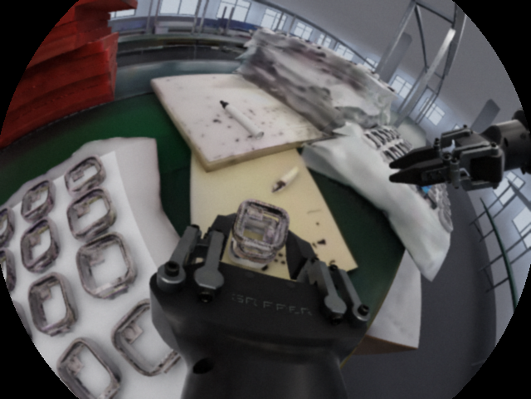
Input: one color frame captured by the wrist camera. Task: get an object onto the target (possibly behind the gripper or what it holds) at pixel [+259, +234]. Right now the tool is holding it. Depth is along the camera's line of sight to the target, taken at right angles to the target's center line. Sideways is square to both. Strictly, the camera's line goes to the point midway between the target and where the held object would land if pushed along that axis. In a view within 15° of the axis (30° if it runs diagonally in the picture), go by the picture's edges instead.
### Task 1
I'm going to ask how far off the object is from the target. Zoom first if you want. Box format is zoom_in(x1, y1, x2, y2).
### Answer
zoom_in(210, 170, 310, 270)
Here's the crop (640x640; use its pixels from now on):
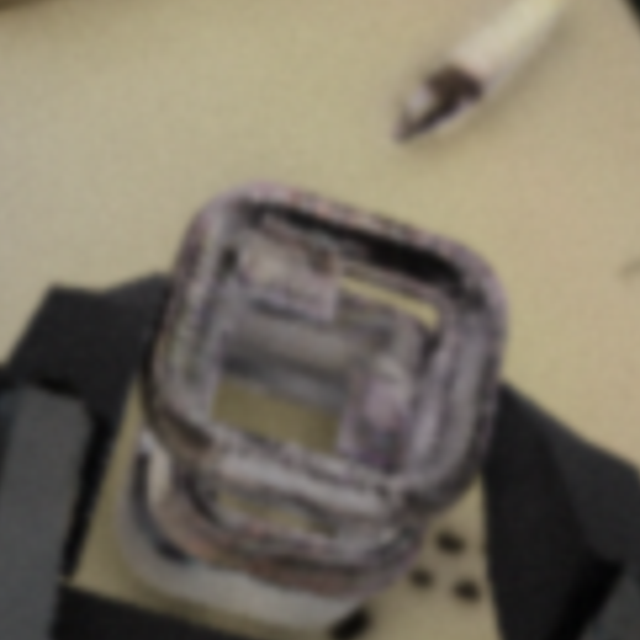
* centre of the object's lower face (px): [321, 365]
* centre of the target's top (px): [317, 408]
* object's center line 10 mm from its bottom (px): [337, 341]
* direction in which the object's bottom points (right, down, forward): [-0.25, 0.47, 0.85]
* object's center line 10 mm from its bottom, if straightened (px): [340, 329]
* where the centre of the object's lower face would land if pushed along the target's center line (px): [304, 396]
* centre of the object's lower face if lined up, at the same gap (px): [335, 378]

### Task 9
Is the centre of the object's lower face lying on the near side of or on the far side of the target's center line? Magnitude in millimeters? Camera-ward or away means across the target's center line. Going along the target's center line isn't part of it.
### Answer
0.7 mm to the far side

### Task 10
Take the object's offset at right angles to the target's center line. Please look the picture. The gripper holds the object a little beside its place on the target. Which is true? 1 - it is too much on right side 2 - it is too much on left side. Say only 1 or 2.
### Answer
2

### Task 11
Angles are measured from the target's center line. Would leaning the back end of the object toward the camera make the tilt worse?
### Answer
Yes
